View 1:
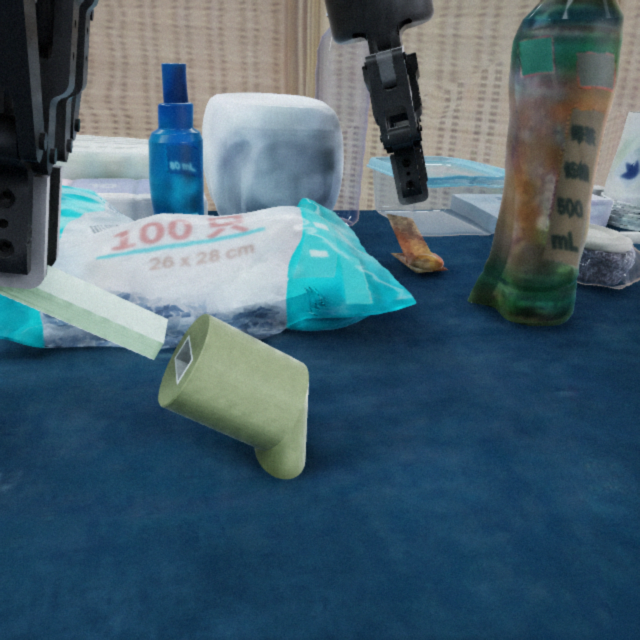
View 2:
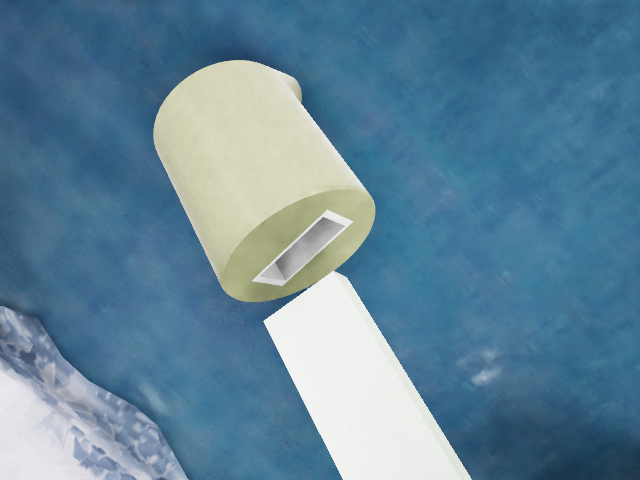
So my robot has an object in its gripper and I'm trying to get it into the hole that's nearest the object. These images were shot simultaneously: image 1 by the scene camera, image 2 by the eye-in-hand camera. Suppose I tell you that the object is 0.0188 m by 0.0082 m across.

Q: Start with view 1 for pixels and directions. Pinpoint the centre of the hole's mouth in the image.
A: [183, 358]

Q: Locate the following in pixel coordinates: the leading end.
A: [161, 339]

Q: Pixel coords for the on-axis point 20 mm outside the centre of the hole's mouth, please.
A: [135, 336]

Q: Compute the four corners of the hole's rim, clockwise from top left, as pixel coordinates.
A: [188, 338], [191, 359], [177, 381], [175, 358]

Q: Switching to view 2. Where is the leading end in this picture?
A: [305, 298]

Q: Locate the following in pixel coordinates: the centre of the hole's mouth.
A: [302, 250]

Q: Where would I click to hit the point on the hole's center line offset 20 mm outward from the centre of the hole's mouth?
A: [347, 323]

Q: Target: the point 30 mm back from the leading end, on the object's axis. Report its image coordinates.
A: [378, 429]

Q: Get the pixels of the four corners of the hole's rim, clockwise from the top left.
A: [259, 276], [323, 216], [345, 225], [285, 280]

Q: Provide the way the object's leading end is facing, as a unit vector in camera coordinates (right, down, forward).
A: [-0.48, -0.78, 0.41]

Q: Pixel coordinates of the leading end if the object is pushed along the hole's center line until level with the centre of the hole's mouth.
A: [284, 262]

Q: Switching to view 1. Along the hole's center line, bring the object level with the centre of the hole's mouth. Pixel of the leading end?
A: [184, 350]

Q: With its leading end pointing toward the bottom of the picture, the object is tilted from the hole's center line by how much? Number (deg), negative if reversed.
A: -1.9

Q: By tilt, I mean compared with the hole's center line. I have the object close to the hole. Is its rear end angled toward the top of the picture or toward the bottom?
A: Bottom

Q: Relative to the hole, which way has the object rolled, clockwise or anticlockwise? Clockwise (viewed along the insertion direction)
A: Clockwise

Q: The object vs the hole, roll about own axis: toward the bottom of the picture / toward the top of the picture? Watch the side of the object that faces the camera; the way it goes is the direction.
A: Down

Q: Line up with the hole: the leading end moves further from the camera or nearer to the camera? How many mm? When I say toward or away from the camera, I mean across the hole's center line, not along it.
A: Nearer, 3.8 mm

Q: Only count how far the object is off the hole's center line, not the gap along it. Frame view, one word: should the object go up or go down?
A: down

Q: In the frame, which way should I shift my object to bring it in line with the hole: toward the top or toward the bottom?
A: bottom

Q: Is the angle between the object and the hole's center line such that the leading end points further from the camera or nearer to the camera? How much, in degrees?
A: Nearer, 3.0°

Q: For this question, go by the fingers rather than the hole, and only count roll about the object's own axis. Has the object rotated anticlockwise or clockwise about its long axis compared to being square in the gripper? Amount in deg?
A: Clockwise, 8.6°
